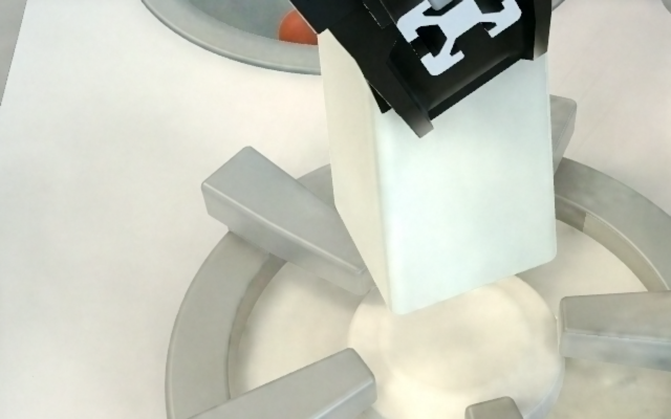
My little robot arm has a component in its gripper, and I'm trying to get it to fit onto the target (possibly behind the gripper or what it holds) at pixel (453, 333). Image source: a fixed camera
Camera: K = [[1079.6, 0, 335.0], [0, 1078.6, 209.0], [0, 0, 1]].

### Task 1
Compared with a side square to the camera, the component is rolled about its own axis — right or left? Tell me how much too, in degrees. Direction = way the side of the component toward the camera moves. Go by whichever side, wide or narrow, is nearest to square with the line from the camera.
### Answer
Right, 21°
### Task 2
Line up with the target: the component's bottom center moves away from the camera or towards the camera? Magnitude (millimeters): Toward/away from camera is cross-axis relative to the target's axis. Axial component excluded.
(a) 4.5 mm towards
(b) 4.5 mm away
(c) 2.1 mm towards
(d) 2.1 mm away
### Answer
d
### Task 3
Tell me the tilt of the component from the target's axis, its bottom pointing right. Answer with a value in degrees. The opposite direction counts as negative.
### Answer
3
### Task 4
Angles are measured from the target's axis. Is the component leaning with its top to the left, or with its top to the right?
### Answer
Top to the left
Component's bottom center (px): (441, 228)
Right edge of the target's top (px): (535, 334)
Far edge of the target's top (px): (453, 269)
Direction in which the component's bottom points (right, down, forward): [0.12, 0.69, 0.71]
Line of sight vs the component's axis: 43°
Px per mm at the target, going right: 4.5
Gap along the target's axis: 38.6 mm
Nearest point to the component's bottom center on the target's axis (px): (454, 220)
